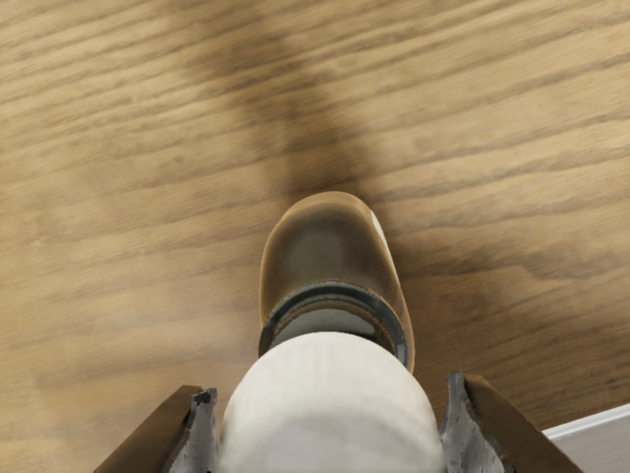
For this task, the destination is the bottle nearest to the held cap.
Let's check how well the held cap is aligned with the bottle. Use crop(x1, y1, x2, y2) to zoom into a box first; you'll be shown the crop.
crop(180, 163, 490, 473)
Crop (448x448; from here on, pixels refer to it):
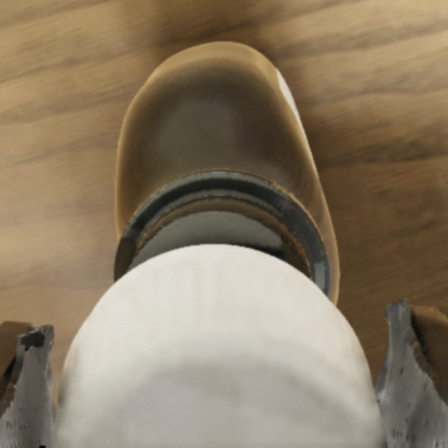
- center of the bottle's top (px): [215, 316]
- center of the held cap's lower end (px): [213, 373]
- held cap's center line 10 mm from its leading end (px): [217, 423]
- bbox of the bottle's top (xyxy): [115, 220, 317, 411]
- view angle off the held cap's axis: 27°
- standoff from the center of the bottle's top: 15.6 mm
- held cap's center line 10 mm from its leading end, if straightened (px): [208, 415]

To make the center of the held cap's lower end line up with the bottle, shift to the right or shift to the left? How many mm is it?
0.6 mm left

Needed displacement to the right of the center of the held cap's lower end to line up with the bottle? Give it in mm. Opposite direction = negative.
-0.6

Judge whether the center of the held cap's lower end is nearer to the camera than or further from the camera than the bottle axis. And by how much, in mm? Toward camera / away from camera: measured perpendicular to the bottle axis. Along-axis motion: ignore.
0.4 mm further

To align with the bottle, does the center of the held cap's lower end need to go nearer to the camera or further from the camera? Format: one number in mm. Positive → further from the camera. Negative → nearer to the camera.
-0.4

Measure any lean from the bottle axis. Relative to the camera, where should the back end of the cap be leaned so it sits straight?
Toward the camera

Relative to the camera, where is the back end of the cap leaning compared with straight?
Away from the camera
